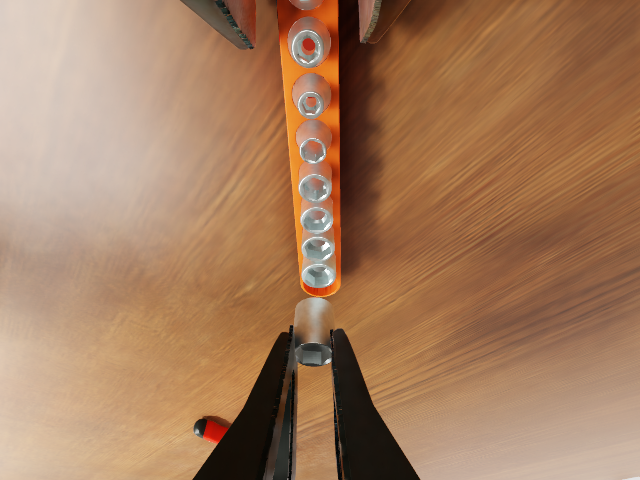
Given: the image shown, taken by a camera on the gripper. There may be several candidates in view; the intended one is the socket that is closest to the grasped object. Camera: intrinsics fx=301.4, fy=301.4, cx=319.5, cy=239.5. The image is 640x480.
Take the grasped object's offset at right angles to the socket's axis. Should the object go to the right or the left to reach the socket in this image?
The right
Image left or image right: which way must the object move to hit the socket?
Image right
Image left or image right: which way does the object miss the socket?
Image left
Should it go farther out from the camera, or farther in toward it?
Farther out from the camera, 4.7 mm.
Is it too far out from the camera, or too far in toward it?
Too far in toward the camera, 4.7 mm.
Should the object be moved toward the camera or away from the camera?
away from the camera
